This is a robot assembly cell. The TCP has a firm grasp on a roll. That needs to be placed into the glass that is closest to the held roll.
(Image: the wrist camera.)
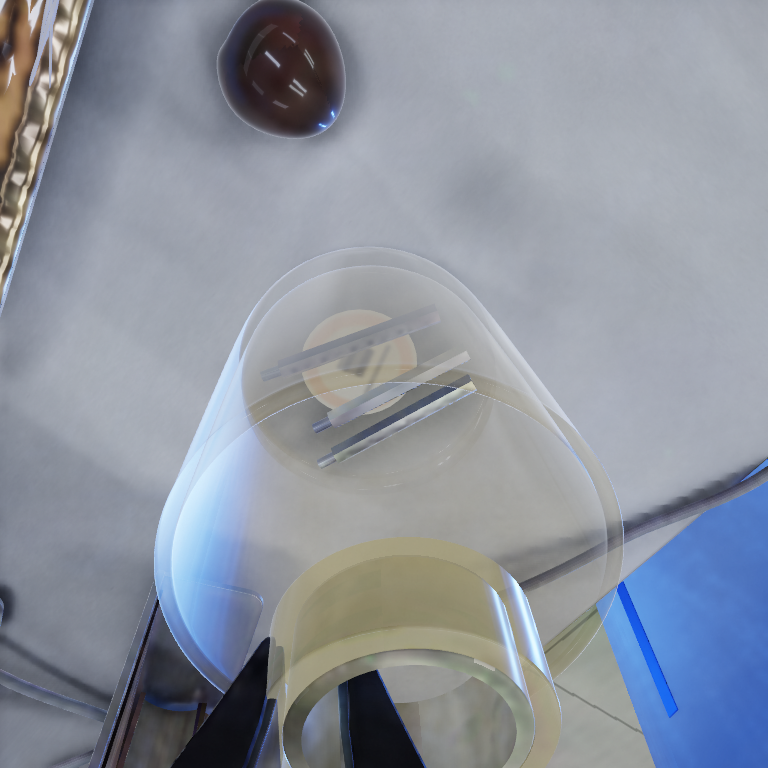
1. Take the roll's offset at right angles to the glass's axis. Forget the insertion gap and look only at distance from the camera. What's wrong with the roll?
Too far from the camera.

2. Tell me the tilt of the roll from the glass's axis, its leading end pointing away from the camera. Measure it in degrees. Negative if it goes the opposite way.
-1

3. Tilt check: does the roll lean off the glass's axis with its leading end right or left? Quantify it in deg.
Right, 2°
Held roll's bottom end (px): [402, 639]
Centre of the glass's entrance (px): [394, 579]
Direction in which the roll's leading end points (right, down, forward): [-0.03, -0.44, 0.90]
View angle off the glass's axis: 41°
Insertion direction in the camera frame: [-0.07, -0.42, 0.91]
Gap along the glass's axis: 10.5 mm
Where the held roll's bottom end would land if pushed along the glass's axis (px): [396, 592]
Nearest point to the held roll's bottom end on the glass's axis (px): [399, 625]
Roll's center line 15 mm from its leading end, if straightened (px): [412, 723]
